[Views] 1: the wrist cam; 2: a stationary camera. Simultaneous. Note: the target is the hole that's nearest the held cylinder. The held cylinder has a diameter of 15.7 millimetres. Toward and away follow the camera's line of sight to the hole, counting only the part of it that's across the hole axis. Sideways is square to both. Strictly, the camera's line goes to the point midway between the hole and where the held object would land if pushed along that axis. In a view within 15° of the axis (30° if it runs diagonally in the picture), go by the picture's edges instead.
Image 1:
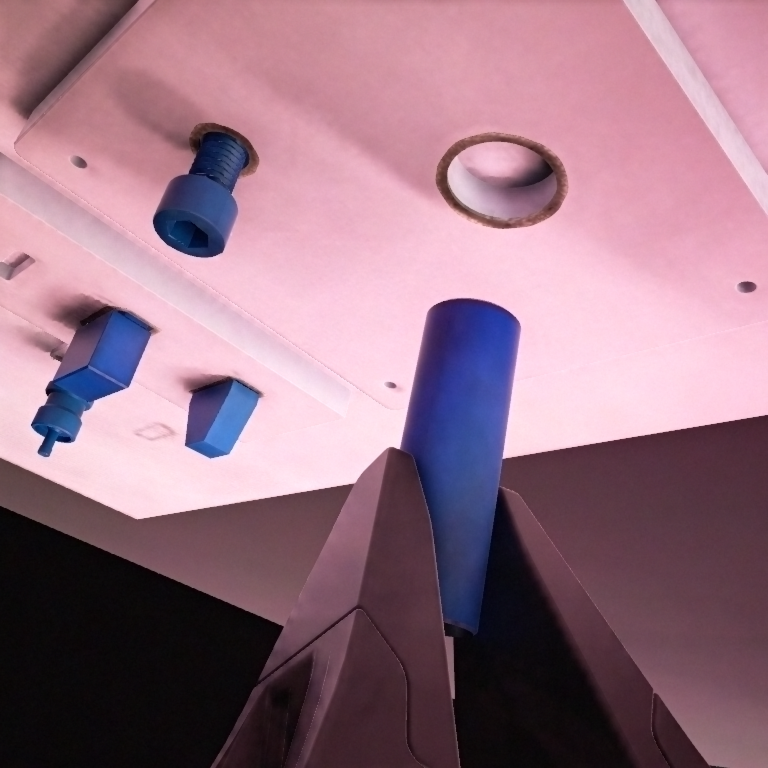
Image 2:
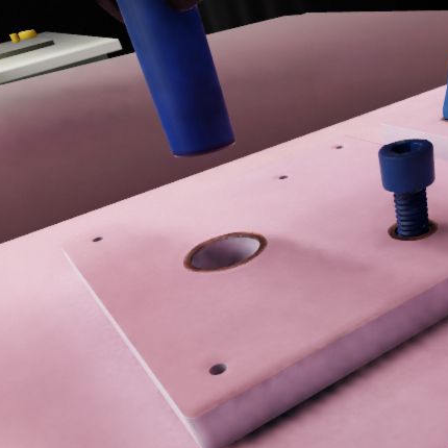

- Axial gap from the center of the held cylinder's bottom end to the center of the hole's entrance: 23 mm
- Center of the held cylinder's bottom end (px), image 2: [205, 149]
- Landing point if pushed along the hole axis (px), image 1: [494, 216]
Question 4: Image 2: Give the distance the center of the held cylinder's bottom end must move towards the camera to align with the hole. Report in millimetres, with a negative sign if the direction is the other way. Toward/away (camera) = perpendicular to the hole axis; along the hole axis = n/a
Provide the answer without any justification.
7
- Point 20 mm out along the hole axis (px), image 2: [196, 173]
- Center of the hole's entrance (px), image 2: [225, 251]
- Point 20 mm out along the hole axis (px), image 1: [482, 277]
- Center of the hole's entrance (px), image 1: [500, 183]
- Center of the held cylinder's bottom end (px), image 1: [473, 321]
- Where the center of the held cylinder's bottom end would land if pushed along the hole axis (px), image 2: [235, 237]
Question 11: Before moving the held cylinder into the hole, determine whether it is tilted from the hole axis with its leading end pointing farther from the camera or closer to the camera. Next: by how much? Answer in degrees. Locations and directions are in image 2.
Closer, 4°
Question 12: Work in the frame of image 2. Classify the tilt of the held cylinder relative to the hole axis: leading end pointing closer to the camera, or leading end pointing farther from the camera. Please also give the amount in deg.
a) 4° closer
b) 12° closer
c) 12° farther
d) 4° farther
a
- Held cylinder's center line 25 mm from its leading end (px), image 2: [164, 24]
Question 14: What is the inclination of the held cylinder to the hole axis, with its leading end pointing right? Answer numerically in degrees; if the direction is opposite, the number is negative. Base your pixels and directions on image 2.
-1
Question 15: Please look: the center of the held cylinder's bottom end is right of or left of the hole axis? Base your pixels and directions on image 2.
Right
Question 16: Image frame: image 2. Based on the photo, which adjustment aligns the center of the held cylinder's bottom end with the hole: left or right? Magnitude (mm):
Left, 4 mm
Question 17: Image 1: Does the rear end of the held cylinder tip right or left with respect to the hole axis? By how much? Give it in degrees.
Right, 1°
